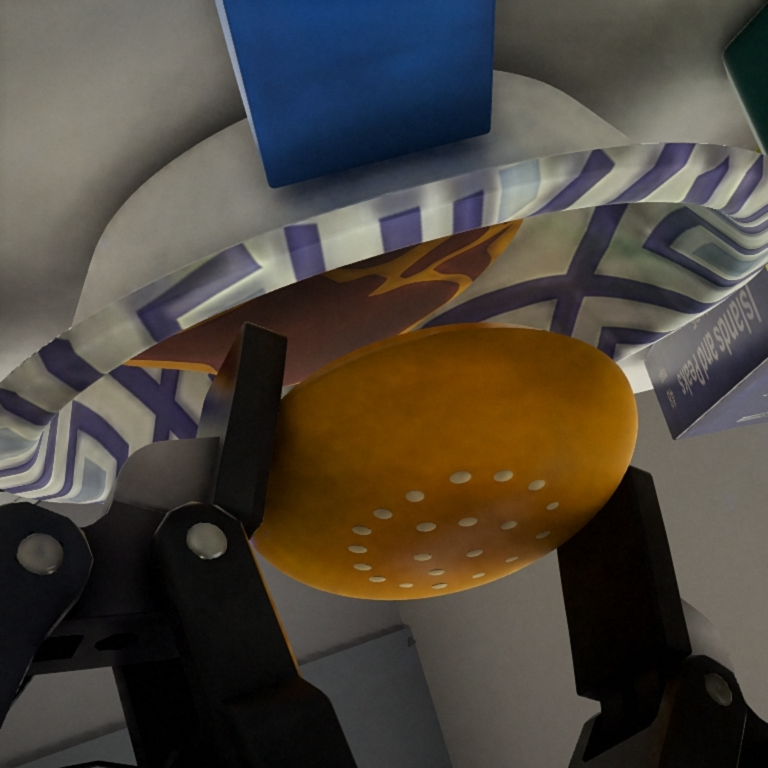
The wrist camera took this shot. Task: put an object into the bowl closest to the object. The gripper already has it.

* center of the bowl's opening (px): [399, 385]
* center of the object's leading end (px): [429, 443]
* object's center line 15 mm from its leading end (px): [449, 515]
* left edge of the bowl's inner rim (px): [70, 492]
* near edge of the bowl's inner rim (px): [356, 263]
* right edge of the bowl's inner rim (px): [733, 277]
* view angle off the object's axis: 56 degrees
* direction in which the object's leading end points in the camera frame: [-0.19, -0.76, 0.62]
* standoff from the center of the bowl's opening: 13.7 mm
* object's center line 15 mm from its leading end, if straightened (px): [455, 525]
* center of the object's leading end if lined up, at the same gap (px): [421, 453]
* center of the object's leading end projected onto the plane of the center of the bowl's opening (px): [406, 373]
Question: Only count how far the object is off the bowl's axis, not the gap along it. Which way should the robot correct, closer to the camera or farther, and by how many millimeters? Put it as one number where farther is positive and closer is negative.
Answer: +7.7 mm
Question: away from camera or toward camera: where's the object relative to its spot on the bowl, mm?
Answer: toward camera, 7.7 mm
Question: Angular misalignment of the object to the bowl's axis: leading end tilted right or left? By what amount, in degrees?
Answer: 2 degrees right
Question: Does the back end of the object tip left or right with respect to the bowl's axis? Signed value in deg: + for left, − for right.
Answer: +2
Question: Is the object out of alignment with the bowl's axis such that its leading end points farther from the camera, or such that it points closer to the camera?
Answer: farther
